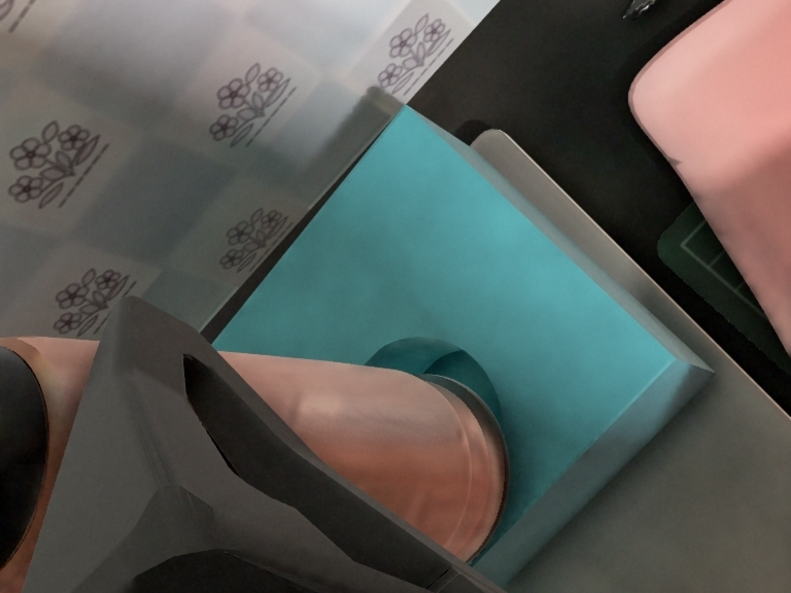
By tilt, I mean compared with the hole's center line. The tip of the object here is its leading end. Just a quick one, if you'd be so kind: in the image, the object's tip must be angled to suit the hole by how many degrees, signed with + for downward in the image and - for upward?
-2°

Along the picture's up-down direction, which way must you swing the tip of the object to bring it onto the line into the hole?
Upward

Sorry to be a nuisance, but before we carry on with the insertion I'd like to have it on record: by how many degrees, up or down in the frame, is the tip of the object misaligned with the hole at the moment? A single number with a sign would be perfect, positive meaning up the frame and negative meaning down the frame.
-2°

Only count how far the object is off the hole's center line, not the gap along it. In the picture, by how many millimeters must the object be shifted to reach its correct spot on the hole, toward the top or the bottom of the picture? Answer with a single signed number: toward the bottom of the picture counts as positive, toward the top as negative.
-9.7 mm

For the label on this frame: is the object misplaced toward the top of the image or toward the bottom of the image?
Bottom

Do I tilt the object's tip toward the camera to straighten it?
No.

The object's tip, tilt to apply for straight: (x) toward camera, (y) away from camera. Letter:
y

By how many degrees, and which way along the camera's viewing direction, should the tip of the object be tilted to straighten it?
3° away from the camera

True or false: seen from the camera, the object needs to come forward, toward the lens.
False
